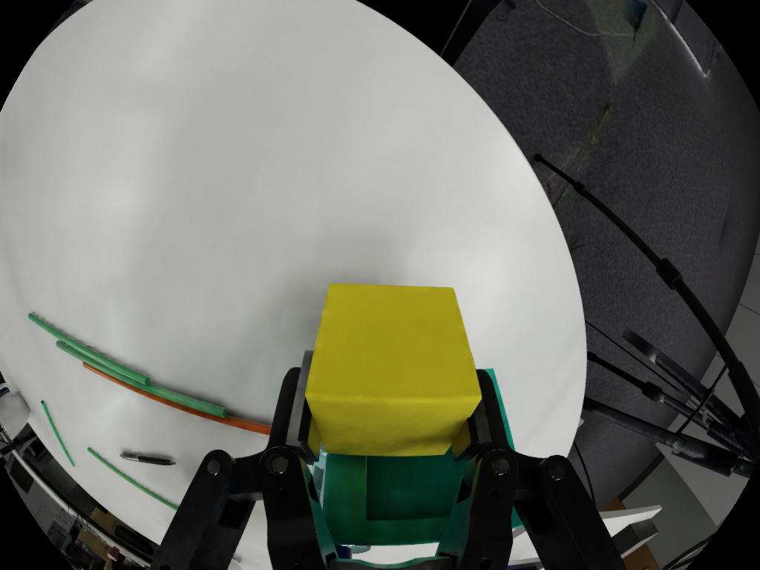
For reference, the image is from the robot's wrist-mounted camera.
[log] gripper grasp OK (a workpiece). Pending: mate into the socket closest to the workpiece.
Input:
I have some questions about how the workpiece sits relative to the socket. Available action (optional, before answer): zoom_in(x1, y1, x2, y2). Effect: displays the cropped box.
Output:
zoom_in(210, 230, 550, 570)
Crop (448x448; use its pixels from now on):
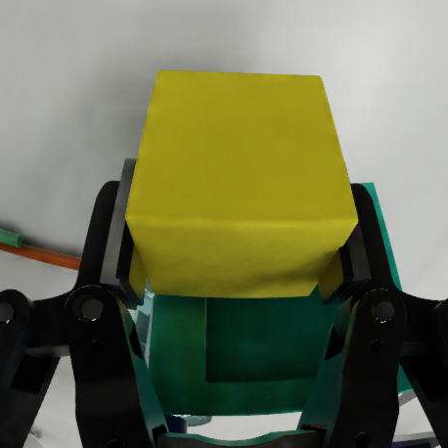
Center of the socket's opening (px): (284, 304)
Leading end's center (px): (231, 230)
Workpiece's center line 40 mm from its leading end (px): (239, 158)
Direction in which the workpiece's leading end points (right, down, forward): [-0.03, 0.79, 0.62]
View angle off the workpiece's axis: 28 degrees
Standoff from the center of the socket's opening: 3 mm
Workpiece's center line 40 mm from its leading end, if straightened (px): (239, 160)
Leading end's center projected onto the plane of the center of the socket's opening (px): (231, 234)
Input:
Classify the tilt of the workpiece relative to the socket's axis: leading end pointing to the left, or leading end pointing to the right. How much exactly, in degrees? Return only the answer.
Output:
0 degrees
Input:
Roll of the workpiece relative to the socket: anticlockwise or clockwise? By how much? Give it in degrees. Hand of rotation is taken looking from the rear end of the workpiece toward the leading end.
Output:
Clockwise, 1 degree
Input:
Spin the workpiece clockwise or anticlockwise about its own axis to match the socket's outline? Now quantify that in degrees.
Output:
Anticlockwise, 1 degree
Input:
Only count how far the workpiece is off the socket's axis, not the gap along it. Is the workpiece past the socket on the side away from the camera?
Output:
Yes
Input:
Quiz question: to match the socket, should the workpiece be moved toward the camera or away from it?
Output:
Toward it
